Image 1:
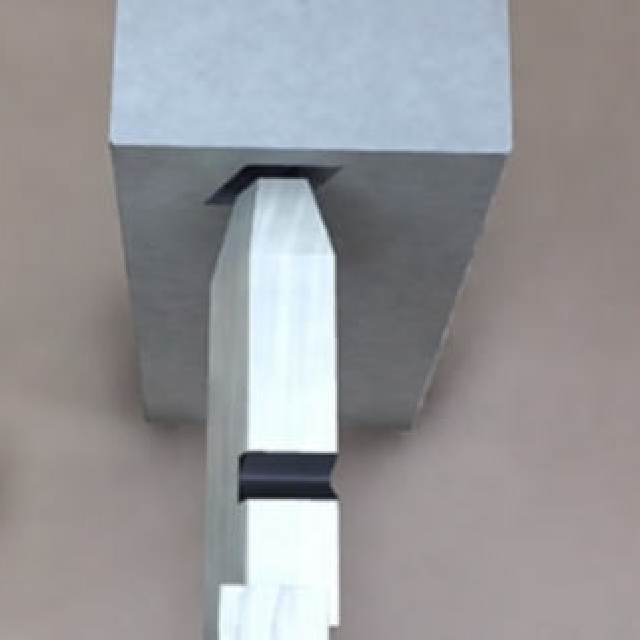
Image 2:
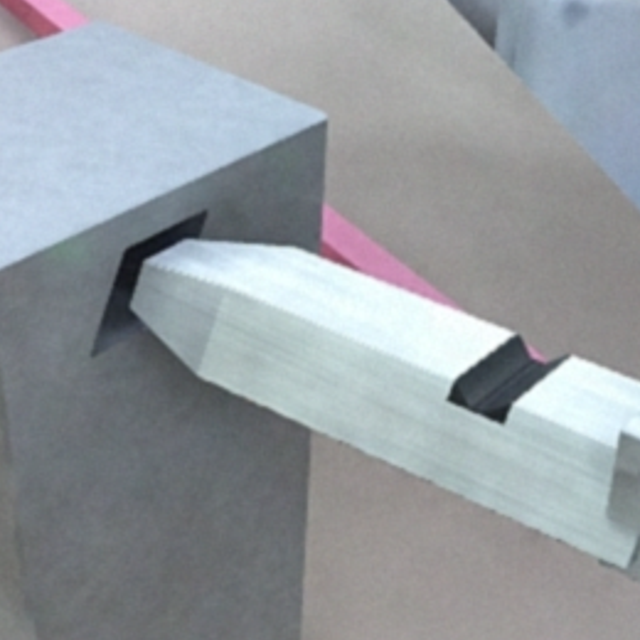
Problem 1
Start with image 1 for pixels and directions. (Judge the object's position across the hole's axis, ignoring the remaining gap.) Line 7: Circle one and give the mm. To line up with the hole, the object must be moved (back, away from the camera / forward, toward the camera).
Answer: Back, away from the camera, 2 mm
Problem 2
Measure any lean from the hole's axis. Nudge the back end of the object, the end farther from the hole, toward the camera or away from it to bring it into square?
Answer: Away from it
